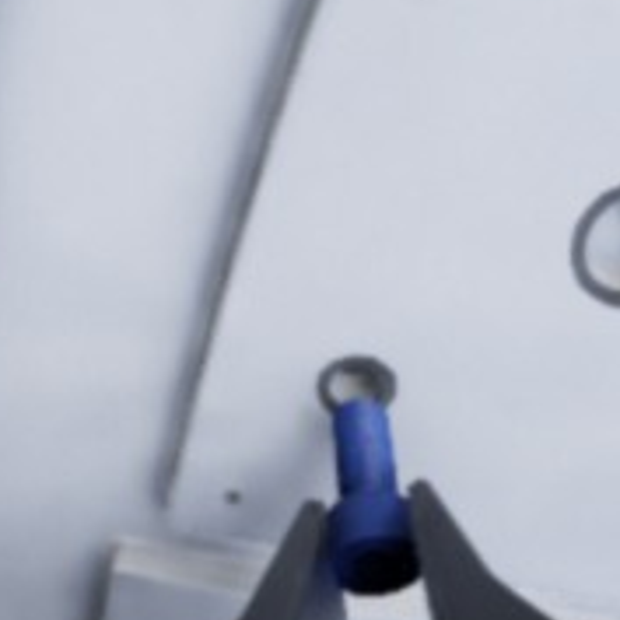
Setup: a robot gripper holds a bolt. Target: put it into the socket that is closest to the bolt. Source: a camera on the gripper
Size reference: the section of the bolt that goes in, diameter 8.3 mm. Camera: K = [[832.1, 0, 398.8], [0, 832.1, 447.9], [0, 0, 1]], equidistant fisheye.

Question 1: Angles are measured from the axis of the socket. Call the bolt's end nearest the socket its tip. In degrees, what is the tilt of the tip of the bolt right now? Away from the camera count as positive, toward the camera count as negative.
-4°

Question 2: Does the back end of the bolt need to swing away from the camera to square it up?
No

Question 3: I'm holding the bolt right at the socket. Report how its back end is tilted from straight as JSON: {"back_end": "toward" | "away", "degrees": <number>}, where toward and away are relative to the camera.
{"back_end": "away", "degrees": 4}
